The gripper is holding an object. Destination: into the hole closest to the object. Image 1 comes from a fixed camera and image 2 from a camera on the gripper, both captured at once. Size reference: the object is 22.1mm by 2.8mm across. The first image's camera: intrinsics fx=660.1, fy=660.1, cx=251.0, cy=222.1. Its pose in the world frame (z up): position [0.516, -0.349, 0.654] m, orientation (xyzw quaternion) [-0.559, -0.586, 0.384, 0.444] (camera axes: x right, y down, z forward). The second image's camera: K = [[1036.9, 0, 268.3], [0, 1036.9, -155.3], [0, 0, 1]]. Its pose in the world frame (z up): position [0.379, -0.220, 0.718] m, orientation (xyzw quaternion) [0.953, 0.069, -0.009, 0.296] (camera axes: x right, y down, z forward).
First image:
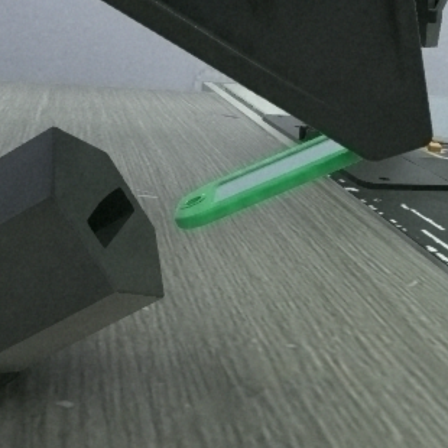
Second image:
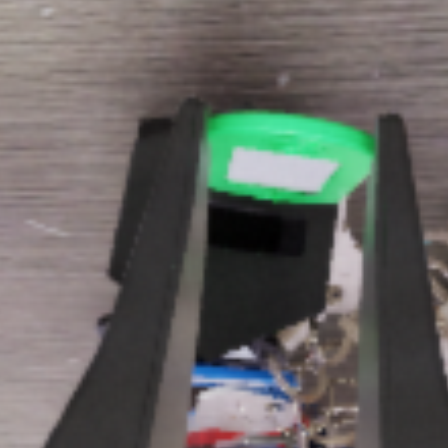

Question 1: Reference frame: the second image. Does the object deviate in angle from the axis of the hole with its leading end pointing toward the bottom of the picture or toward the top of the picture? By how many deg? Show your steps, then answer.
Leading end at [267, 191]
30 mm back along its center line: [285, 156]
If it were straight, that would be at [295, 184]
The difference has a component of 27.7 px toward the top of the picture
At about 7.94 px/mm, that's 27.7 / 7.94 = 3.5 mm
Its back end leans asin(3.5 / 30) = 7° that way, so its leading end points toward the bottom of the picture
Answer: 7° down

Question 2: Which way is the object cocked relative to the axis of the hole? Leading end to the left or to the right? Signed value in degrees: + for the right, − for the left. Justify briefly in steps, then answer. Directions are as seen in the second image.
Leading end at [267, 191]
30 mm back along its center line: [285, 156]
If it were straight, that would be at [295, 184]
The difference has a component of 10.3 px to the left
At about 7.5 px/mm, that's 10.3 / 7.5 = 1.4 mm
Its back end leans asin(1.4 / 30) = 3° that way, so its leading end points to the right
Answer: 3

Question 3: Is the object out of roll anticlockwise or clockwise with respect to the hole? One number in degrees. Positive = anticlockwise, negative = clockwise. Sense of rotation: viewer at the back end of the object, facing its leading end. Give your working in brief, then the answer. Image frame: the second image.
Across its leading end, its midline runs from [216, 183] to [318, 198]
Matched to the hole, that would run from [216, 182] to [317, 200]
So it's rolled about 2° anticlockwise
Answer: 2

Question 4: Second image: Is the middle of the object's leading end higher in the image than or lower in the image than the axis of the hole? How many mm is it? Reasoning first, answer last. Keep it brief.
Leading end at [267, 191], hole at [228, 225]
Gap along the axis ≈ 13.1 mm
Pushed straight in, it lands at [257, 193]
Its miss has a component of 32.5 px toward the top of the picture
Scale that way ≈ 6.28 px/mm
Offset = 32.5 / 6.28 = 5.2 mm
Answer: 5.2 mm higher

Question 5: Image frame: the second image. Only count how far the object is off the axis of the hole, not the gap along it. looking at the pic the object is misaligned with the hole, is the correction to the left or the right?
to the left

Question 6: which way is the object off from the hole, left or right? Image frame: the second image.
right

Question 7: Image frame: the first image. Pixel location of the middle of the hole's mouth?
[112, 213]

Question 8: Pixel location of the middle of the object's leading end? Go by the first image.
[177, 214]

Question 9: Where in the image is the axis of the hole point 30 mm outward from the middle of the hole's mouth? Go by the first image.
[237, 144]

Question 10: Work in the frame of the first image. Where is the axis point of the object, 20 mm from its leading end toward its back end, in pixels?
[269, 175]

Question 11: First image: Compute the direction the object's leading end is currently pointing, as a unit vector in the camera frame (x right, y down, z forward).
[-0.92, 0.38, 0.10]

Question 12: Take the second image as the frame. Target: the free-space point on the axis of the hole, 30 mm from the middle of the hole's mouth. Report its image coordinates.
[247, 226]

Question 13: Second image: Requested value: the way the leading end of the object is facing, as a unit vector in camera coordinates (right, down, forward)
[-0.08, 0.45, 0.89]

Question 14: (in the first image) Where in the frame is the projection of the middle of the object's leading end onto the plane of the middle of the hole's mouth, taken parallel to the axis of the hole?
[123, 244]

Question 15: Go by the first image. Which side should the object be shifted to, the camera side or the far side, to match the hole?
The far side, 3.0 mm.

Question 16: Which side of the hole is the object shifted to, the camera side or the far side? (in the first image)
The camera side, 3.0 mm.
